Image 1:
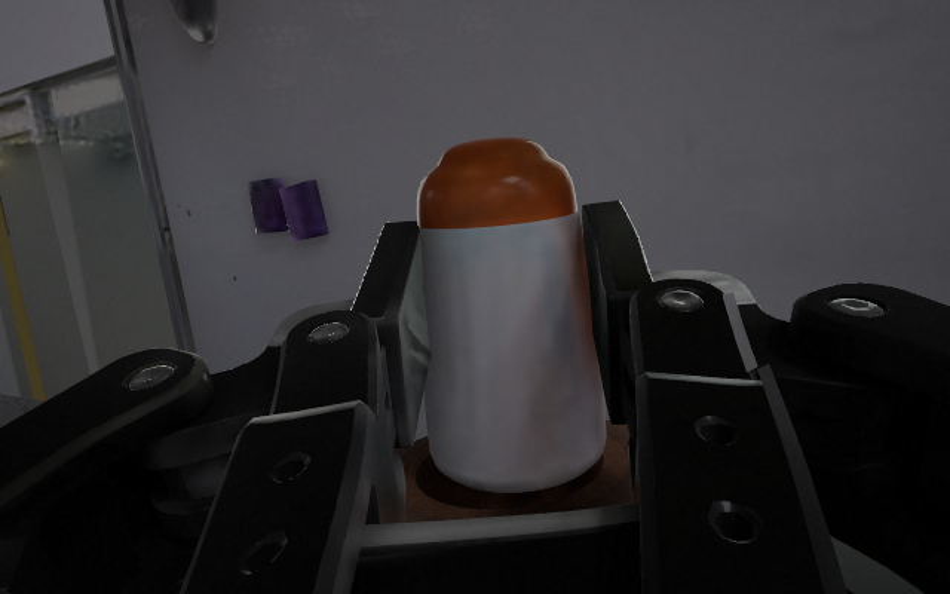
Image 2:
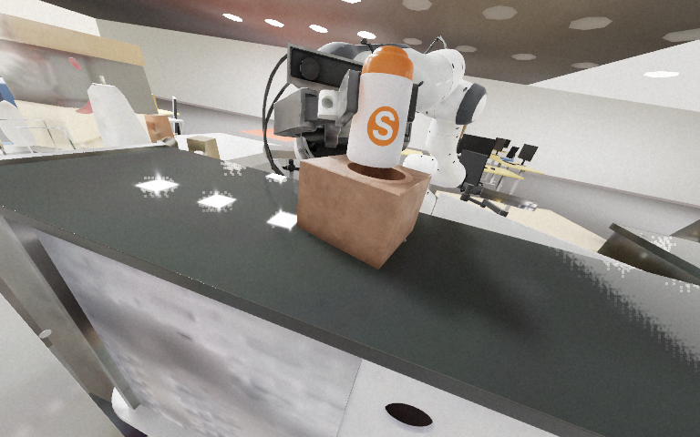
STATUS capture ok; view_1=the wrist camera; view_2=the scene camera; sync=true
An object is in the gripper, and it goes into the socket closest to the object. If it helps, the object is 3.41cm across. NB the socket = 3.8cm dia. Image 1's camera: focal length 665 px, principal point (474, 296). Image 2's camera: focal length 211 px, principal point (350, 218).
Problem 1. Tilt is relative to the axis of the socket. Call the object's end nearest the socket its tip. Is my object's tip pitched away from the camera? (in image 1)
Yes.
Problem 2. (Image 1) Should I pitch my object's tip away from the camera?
No.
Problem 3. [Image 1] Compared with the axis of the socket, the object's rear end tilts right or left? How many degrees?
Right, 1.0°
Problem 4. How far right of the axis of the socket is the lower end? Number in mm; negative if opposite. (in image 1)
2
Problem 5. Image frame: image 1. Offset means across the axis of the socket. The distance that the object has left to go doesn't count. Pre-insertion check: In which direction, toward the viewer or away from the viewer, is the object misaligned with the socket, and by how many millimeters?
Toward the viewer, 5 mm
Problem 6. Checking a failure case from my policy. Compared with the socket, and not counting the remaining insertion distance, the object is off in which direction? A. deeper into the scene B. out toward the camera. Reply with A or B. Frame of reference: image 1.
B
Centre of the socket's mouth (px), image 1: (508, 463)
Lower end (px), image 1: (518, 456)
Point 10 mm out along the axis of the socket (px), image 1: (503, 416)
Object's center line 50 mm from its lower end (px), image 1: (495, 198)
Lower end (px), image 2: (371, 163)
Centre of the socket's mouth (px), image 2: (376, 170)
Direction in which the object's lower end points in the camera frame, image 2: [-0.13, 0.90, 0.42]
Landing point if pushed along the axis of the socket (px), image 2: (370, 167)
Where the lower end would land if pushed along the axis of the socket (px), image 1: (520, 472)
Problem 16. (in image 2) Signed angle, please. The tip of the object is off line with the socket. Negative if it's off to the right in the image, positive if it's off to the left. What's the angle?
-2.1°
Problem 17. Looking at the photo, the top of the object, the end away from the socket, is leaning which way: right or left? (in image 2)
left
